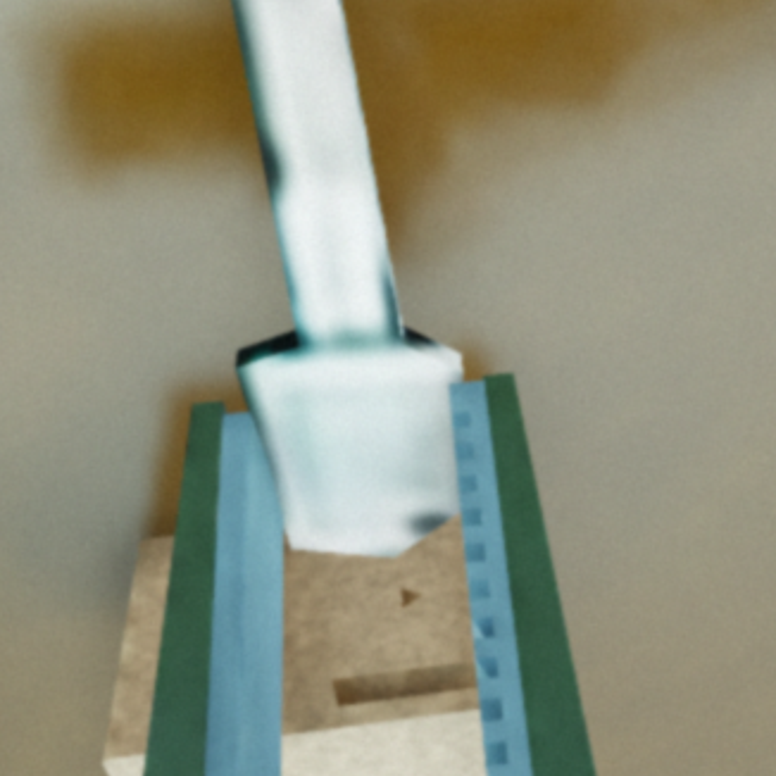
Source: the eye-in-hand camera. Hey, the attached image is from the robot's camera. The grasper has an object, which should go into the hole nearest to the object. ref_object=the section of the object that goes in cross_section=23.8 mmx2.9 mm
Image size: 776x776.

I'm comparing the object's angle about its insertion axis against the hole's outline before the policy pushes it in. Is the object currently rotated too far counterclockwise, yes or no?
No.
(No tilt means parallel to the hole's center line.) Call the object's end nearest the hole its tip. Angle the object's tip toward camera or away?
toward
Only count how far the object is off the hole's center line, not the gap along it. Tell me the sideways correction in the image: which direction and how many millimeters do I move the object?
Right, 1.5 mm
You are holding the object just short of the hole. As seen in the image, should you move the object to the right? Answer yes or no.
Yes
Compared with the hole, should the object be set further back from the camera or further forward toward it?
Further back
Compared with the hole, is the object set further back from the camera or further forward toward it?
Further forward
